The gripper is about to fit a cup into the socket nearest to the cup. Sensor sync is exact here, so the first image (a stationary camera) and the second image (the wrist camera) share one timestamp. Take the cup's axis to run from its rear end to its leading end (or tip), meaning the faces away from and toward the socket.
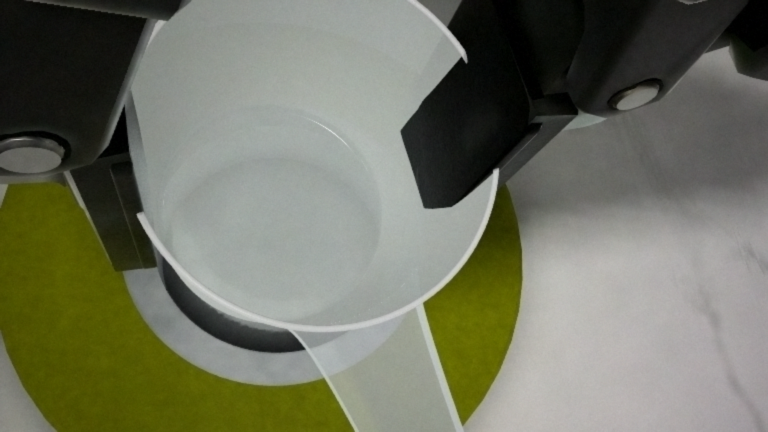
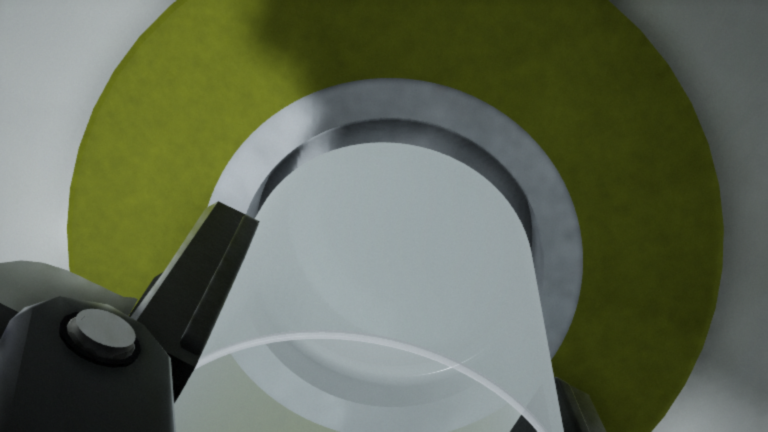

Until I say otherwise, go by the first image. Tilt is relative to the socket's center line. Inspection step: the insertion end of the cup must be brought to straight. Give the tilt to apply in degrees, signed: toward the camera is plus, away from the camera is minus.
10.7°
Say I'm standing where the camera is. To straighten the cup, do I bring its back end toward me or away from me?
Away
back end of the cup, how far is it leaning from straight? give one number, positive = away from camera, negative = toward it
-10.7°
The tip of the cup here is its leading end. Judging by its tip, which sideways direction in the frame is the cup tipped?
Left
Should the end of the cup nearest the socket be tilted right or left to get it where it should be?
right
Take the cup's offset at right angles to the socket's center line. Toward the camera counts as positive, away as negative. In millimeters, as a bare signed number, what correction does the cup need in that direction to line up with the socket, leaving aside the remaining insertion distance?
2
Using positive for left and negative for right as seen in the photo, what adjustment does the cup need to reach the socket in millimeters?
-2 mm
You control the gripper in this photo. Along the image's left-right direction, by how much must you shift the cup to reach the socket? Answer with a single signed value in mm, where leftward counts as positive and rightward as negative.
-2 mm
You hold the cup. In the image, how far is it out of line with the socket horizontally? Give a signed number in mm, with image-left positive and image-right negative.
+2 mm
